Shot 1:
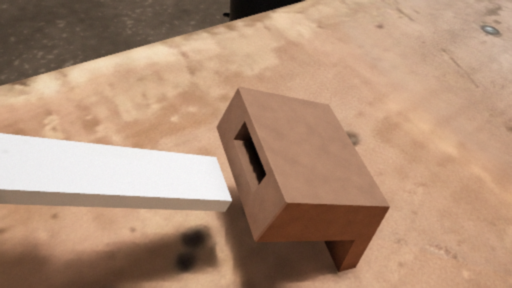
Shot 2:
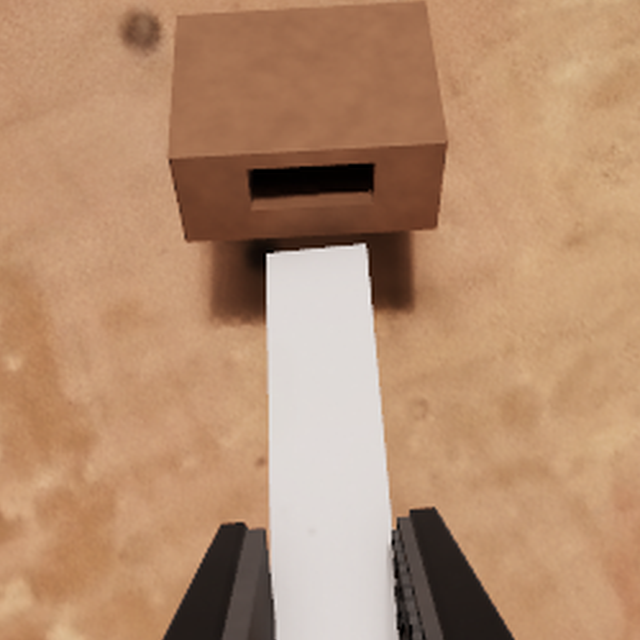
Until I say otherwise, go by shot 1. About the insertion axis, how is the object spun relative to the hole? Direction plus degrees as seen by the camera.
CCW 3.2°

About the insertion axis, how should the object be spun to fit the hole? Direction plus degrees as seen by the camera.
CW 3.2°

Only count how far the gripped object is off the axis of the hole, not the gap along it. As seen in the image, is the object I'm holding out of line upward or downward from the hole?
downward

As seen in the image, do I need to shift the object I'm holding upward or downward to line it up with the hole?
upward

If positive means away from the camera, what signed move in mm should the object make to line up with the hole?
-10.7 mm

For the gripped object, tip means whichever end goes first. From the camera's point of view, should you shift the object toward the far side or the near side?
The near side
